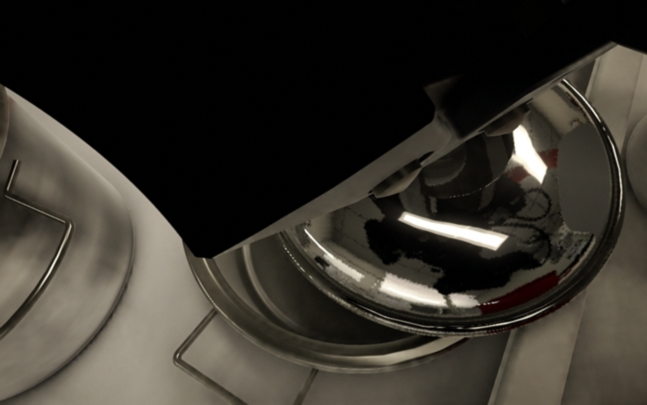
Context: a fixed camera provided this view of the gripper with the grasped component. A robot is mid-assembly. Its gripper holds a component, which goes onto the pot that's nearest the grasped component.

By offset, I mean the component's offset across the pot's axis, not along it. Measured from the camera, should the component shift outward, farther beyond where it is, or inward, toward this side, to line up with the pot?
Inward

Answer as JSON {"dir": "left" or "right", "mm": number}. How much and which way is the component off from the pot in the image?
{"dir": "right", "mm": 20}
